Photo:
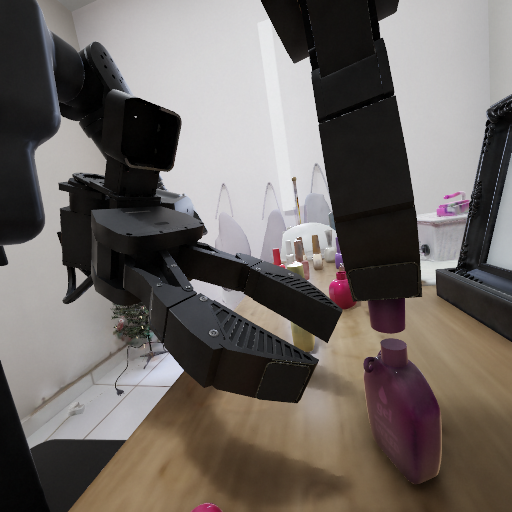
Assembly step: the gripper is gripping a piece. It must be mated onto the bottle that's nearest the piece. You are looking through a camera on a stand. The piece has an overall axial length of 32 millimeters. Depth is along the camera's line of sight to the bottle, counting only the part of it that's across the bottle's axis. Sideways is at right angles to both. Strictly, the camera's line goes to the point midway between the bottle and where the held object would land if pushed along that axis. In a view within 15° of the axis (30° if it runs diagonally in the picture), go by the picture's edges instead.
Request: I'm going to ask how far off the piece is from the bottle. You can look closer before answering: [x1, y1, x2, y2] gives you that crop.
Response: [360, 270, 460, 370]
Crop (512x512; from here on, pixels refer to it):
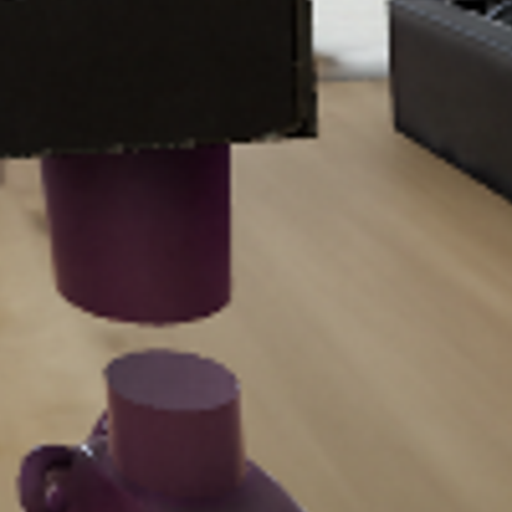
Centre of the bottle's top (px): (170, 378)
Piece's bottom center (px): (141, 292)
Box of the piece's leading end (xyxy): [53, 260, 233, 329]
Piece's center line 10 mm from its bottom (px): (133, 193)
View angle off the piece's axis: 66°
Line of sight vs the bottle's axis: 61°
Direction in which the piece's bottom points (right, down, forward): [0.14, 0.98, 0.13]
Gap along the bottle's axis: 0.009 m
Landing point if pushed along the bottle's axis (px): (148, 375)
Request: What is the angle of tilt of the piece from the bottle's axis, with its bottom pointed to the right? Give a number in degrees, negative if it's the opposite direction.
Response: -1
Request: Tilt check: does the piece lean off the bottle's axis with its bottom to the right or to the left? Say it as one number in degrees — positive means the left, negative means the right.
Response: 1
